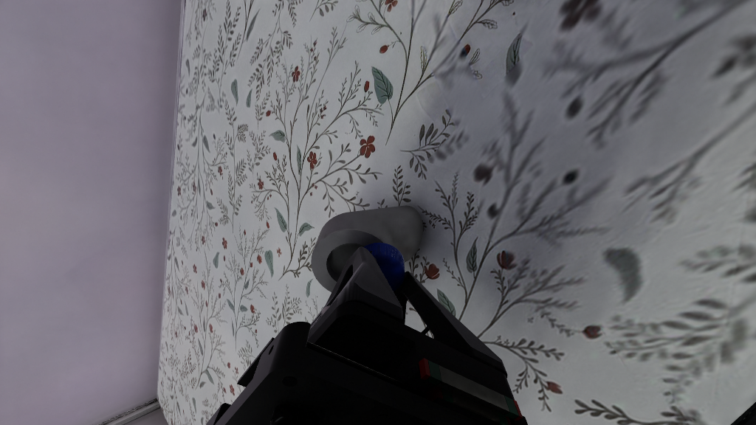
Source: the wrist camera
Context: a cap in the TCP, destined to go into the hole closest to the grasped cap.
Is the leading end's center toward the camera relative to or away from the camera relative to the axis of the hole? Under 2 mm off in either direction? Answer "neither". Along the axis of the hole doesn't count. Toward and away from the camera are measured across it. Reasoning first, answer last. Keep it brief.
Leading end at (379, 263), hole at (352, 265)
Gap along the axis ≈ 1.8 mm
Pushed straight in, it lands at (379, 261)
Its miss has a component of 6.4 px toward the camera
Scale that way ≈ 1.37 px/mm
Offset = 6.4 / 1.37 = 4.7 mm
=> Toward
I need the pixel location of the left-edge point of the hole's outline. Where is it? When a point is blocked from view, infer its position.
(326, 263)
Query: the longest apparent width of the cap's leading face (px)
50
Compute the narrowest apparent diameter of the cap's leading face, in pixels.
40
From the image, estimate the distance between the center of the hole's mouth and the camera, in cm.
19.5 cm
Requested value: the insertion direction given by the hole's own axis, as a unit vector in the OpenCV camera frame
[0.01, -0.43, 0.90]
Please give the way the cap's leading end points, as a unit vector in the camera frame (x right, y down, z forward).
[0.00, -0.48, 0.87]
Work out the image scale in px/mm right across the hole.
1.6
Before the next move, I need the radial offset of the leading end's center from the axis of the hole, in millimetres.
16.4
